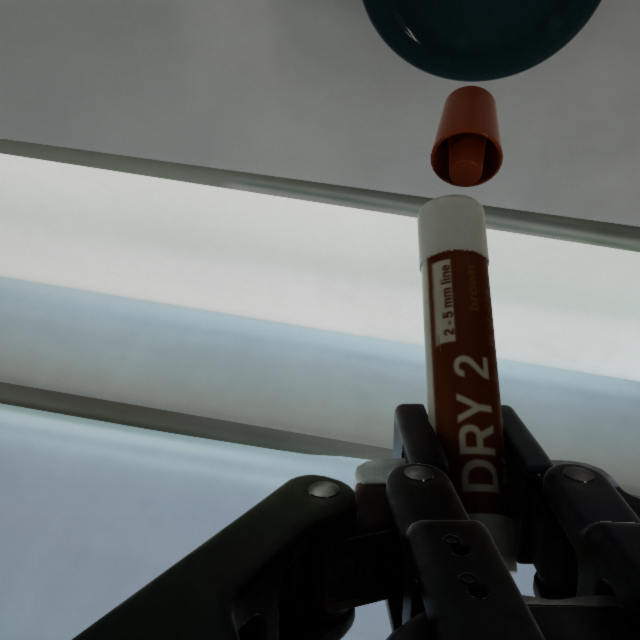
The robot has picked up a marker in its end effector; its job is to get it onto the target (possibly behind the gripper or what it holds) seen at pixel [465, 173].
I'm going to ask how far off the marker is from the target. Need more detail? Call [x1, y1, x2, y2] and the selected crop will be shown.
[350, 140, 560, 350]
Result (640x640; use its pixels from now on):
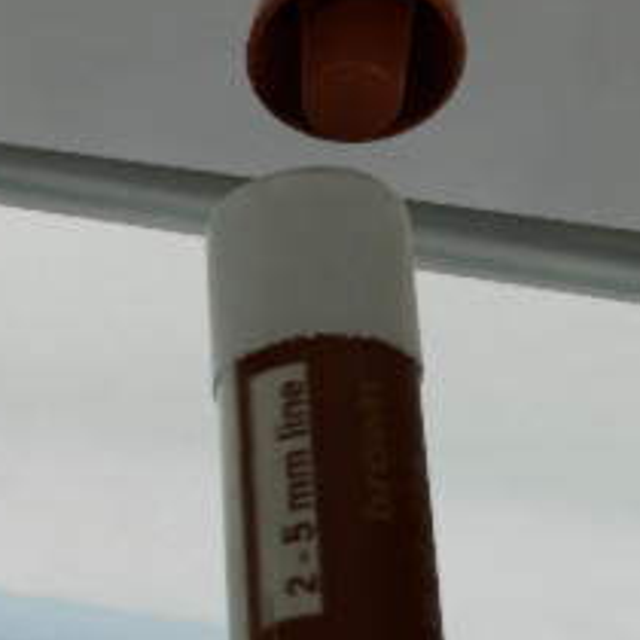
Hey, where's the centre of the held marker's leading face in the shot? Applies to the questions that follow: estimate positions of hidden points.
(305, 220)
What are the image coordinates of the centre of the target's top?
(351, 102)
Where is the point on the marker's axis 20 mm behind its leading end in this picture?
(320, 420)
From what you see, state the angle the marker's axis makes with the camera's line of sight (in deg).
56
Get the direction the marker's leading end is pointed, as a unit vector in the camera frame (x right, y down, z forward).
[0.02, -0.91, 0.42]
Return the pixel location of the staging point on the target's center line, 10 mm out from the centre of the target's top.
(346, 181)
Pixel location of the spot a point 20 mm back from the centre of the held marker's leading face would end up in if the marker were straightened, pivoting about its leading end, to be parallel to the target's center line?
(292, 388)
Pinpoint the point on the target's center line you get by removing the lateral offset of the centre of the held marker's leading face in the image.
(349, 138)
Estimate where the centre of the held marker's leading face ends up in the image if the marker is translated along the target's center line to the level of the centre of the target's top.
(308, 184)
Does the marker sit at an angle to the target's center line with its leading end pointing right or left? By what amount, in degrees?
7 degrees left
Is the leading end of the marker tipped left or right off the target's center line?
Left
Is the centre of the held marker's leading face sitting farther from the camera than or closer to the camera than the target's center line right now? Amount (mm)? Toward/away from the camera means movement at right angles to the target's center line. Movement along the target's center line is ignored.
10 mm farther
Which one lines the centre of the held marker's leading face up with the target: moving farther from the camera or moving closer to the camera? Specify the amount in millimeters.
10 mm closer
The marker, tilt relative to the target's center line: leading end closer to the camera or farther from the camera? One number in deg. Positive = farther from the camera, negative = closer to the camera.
-13
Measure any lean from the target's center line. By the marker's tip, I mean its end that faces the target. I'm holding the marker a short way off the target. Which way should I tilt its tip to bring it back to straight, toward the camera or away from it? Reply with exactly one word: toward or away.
away
